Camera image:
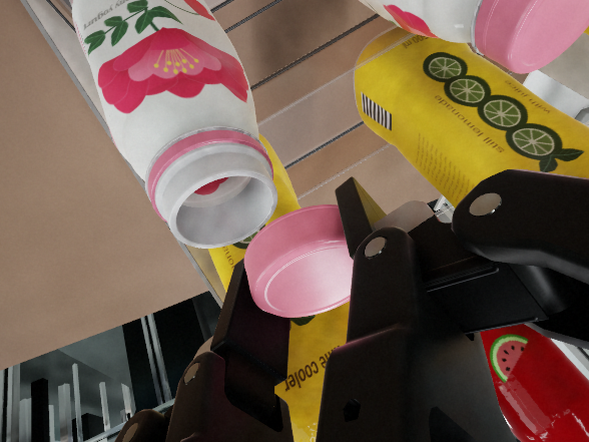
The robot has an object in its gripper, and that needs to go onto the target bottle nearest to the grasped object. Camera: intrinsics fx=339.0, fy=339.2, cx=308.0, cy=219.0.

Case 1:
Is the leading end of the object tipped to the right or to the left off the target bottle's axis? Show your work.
Leading end at [308, 251]
10 mm back along its center line: [318, 277]
If it were straight, that would be at [323, 277]
The difference has a component of 5.2 px to the left
At about 3.38 px/mm, that's 5.2 / 3.38 = 1.5 mm
Its tail end leans asin(1.5 / 10) = 9° that way, so its leading end points to the right
So: Right

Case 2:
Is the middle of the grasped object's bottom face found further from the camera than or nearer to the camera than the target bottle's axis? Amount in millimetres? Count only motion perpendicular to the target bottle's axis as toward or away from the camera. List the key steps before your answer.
Leading end at [308, 251], target bottle at [227, 213]
Gap along the axis ≈ 19.7 mm
Pushed straight on, it lands at [283, 206]
Its miss has a component of 18.3 px further from the camera
Scale that way ≈ 1.87 px/mm
Offset = 18.3 / 1.87 = 9.8 mm
So: Further, 9.8 mm

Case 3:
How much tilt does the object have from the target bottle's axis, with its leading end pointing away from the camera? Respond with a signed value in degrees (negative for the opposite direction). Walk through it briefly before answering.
If it were straight, the object would be seen about 63° from end-on
It's seen about 55° from end-on
Its tail end leans 63 - 55 = 8° nearer to the camera, so its leading end points further from the camera
So: 8
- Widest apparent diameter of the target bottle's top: 114 px
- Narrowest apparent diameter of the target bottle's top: 71 px
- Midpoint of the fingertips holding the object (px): [311, 238]
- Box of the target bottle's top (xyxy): [169, 171, 278, 249]
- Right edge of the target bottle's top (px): [277, 189]
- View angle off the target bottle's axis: 51°
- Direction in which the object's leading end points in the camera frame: [-0.28, -0.71, 0.65]
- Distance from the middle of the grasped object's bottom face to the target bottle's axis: 19.8 mm
